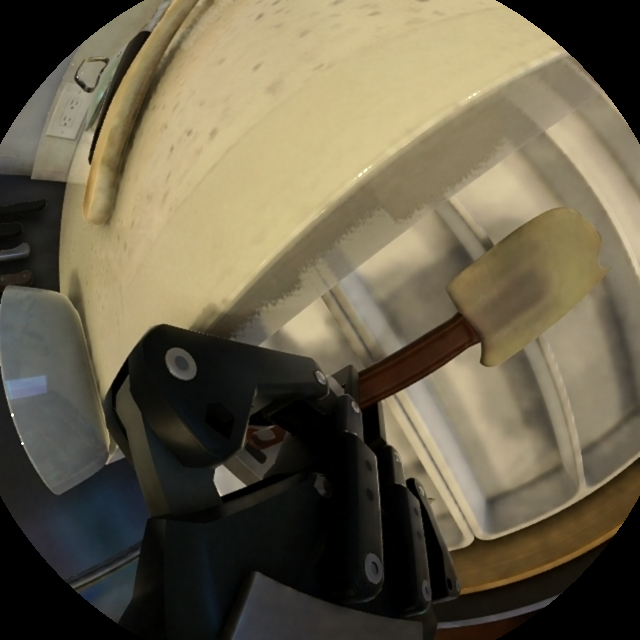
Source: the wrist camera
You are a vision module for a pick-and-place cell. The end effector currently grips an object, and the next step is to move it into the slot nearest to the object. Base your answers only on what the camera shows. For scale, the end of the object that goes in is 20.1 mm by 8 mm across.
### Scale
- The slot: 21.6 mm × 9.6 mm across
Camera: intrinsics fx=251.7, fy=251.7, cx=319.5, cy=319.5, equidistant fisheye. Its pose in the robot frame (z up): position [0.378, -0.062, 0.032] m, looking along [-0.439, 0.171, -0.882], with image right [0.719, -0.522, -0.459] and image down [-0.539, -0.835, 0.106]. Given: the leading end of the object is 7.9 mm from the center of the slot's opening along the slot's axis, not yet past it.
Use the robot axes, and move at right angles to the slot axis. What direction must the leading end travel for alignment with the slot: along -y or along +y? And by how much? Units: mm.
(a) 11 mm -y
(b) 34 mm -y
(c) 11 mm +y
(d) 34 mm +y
a
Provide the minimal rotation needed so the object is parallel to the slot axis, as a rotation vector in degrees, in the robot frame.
[0, -1, 0]
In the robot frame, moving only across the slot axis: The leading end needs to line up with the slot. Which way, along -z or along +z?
-z
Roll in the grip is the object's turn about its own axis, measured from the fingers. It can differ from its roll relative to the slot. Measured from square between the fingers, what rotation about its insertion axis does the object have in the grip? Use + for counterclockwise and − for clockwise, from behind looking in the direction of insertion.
-8°
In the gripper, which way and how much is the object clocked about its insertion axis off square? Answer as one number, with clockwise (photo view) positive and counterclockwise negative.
8°
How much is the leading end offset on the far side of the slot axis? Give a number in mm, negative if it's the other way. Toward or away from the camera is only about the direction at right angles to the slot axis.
-5
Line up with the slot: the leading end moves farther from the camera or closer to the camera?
Farther
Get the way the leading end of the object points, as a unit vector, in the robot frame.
[-1.00, 0.00, 0.01]
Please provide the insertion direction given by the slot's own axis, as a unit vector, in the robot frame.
[-1.00, 0.00, 0.00]
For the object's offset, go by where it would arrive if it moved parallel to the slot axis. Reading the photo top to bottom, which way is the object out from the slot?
Toward the top
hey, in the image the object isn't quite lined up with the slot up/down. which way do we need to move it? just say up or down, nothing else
down
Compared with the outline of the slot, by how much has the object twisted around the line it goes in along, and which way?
Clockwise, 8°.
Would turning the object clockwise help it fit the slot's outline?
No.
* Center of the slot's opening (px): (255, 452)
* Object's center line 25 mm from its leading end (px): (270, 432)
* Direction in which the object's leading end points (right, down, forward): [-0.72, 0.54, 0.43]
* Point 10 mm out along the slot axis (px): (263, 450)
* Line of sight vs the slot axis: 36°
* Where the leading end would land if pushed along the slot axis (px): (245, 442)
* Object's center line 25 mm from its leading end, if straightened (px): (270, 432)
